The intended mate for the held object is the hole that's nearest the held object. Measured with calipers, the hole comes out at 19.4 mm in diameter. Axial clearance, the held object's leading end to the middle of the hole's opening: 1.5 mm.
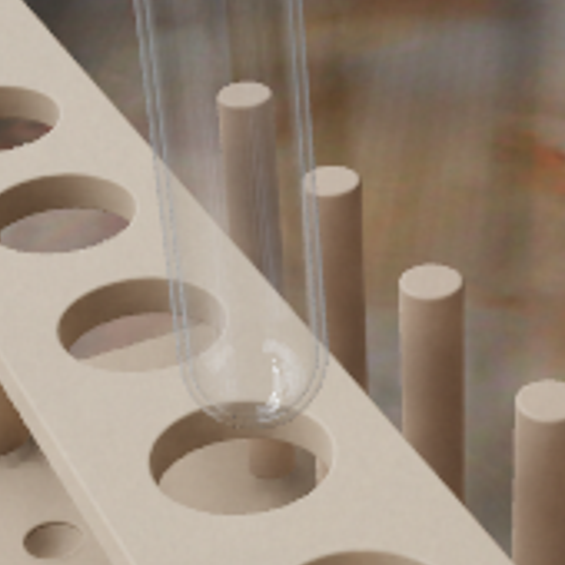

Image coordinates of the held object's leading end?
(259, 416)
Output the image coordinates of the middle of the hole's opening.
(242, 454)
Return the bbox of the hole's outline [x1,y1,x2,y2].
[150, 400, 333, 513]
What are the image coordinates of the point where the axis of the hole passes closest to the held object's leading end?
(241, 443)
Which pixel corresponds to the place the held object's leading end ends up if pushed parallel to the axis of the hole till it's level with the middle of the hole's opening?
(260, 427)
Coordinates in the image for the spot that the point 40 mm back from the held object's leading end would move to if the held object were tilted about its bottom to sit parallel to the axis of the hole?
(235, 87)
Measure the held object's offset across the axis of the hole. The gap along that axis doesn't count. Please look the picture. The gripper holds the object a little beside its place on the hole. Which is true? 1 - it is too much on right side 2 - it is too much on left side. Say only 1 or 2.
1
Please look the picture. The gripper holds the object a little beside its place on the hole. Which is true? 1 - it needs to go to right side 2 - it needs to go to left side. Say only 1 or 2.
2
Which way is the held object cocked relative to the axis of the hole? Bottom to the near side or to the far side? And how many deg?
near side, 3 deg
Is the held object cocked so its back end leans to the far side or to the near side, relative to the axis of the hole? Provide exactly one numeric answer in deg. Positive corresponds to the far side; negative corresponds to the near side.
3
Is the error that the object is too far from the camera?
Yes
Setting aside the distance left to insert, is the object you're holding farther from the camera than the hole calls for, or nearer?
Farther
